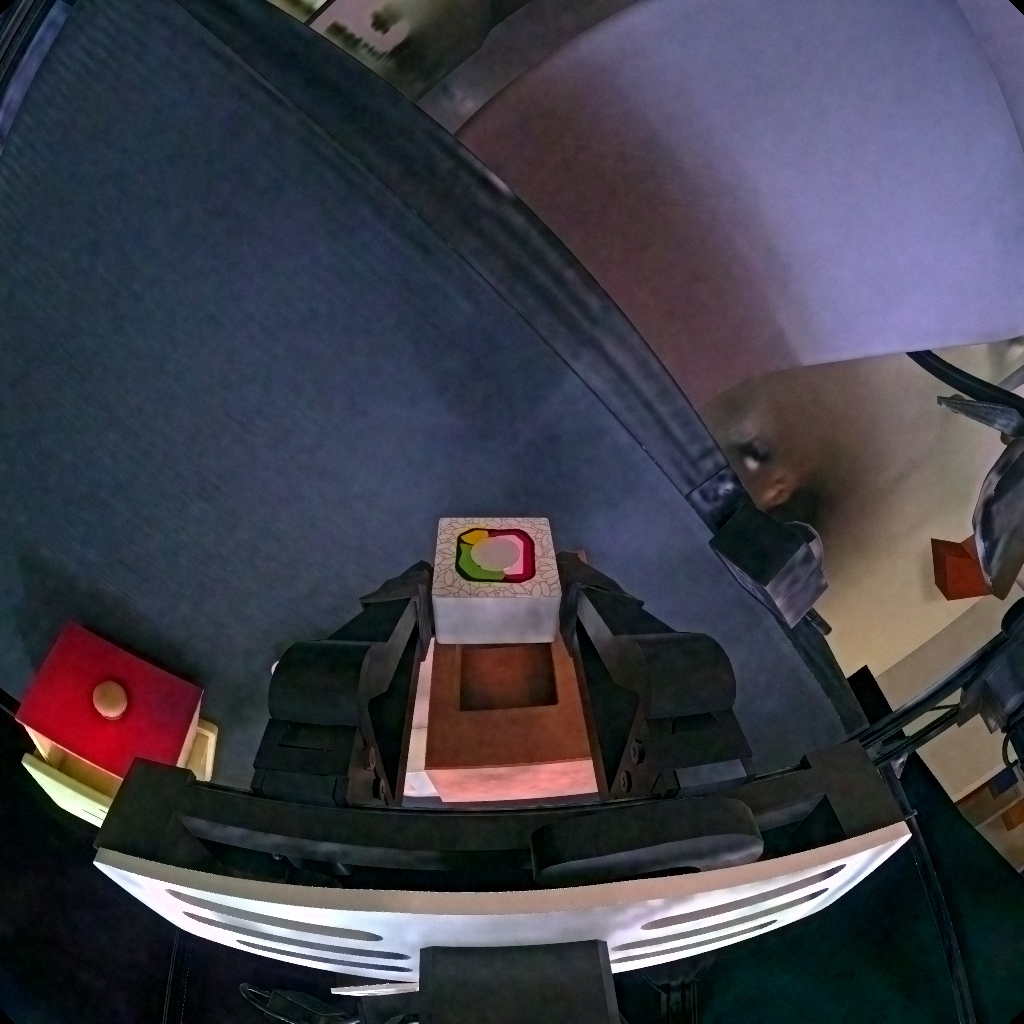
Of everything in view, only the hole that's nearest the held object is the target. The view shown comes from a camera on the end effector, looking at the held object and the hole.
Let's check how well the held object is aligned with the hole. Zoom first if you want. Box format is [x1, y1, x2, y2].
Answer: [360, 460, 650, 750]
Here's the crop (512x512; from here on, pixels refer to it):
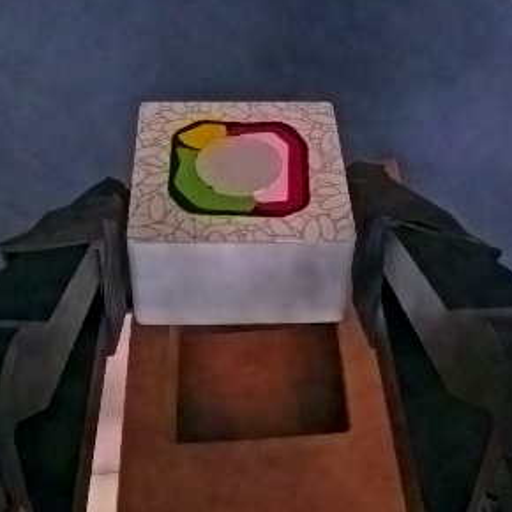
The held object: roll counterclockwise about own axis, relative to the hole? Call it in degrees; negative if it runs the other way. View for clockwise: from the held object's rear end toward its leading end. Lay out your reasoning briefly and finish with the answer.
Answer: Across its leading end, its midline runs from (140, 250) to (333, 248)
Matched to the hole, that would run from (140, 249) to (333, 249)
So it's rolled about 1° counterclockwise
=> 1
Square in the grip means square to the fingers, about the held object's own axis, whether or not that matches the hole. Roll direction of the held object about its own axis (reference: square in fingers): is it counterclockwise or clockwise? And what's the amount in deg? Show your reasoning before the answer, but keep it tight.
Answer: Across its leading end, its midline runs from (140, 250) to (333, 248)
Square in the fingers, that would run from (140, 250) to (333, 249)
So it's rolled about 0°
=> 0 deg
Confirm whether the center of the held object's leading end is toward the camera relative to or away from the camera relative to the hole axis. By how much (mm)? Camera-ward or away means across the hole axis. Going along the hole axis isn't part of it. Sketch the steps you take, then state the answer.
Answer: Leading end at (237, 250), hole at (254, 363)
Gap along the axis ≈ 33.6 mm
Pushed straight in, it lands at (253, 353)
Its miss has a component of 11.1 px away from the camera
Scale that way ≈ 3.65 px/mm
Offset = 11.1 / 3.65 = 3.0 mm
=> Away, 3.0 mm
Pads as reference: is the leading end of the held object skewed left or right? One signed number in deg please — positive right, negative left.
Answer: 0
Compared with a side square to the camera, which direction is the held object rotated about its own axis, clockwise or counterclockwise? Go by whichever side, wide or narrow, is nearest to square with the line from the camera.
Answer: Counterclockwise
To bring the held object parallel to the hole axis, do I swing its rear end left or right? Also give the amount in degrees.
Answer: Left, 7 deg
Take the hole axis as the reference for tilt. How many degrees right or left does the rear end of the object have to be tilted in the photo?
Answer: 7° left.
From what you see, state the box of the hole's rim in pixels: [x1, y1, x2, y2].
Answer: [164, 289, 352, 444]
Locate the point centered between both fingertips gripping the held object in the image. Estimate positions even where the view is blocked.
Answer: (236, 194)
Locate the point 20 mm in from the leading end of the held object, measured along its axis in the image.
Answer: (238, 172)
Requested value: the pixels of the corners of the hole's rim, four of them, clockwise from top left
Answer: (170, 302), (335, 289), (352, 431), (164, 444)
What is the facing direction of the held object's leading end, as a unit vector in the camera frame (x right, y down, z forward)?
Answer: [-0.04, 0.81, 0.59]
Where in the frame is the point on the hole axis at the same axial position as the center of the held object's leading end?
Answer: (239, 261)
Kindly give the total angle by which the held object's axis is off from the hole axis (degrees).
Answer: 7 deg
